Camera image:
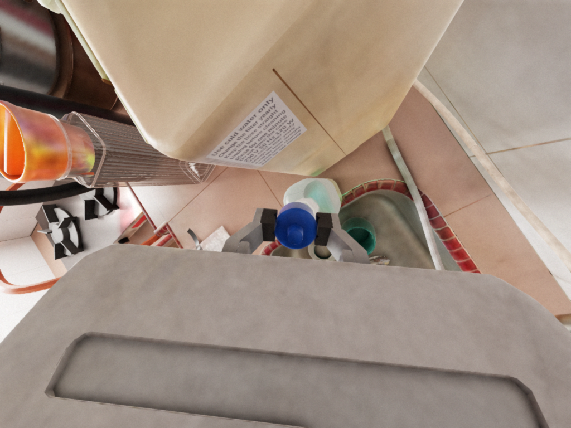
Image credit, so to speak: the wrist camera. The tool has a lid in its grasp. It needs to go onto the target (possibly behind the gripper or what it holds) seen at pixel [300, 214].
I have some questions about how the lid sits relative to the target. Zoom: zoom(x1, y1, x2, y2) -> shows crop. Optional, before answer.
zoom(240, 160, 340, 260)
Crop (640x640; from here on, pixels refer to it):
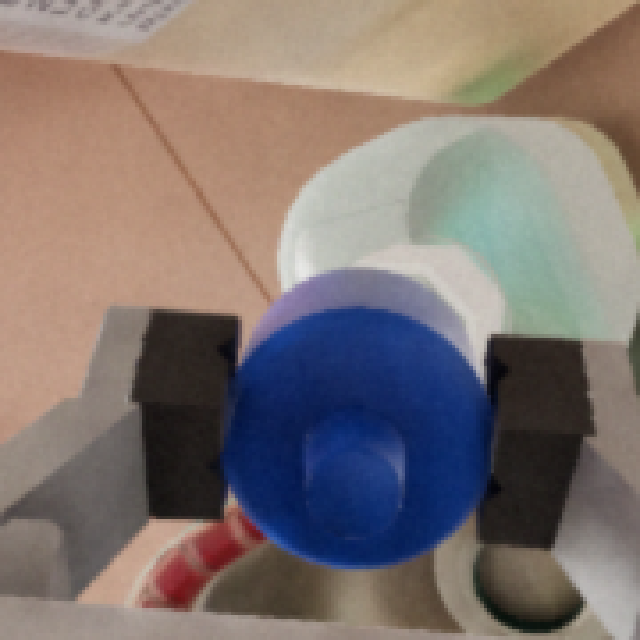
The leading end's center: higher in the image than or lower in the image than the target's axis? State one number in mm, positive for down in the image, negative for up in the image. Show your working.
Leading end at (359, 381), target at (390, 347)
Gap along the axis ≈ 7.0 mm
Pushed straight on, it lands at (373, 370)
Its miss has a component of 23.6 px down in the image
Scale that way ≈ 7.65 px/mm
Offset = 23.6 / 7.65 = 3.1 mm
Final answer: 3.1
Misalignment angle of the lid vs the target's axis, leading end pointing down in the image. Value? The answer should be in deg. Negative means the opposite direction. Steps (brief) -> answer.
Leading end at (359, 381)
30 mm back along its center line: (354, 466)
If it were straight, that would be at (279, 442)
The difference has a component of 20.0 px down in the image
At about 9.74 px/mm, that's 20.0 / 9.74 = 2.1 mm
Its rear end leans asin(2.1 / 30) = 4° that way, so its leading end points up in the image
Final answer: -4
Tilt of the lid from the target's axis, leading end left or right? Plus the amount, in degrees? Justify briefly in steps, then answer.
Leading end at (359, 381)
30 mm back along its center line: (354, 466)
If it were straight, that would be at (279, 442)
The difference has a component of 73.1 px right
At about 9.66 px/mm, that's 73.1 / 9.66 = 7.6 mm
Its rear end leans asin(7.6 / 30) = 15° that way, so its leading end points left
Final answer: 15 degrees left
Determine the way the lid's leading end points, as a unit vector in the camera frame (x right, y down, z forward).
[0.07, -0.25, 0.97]
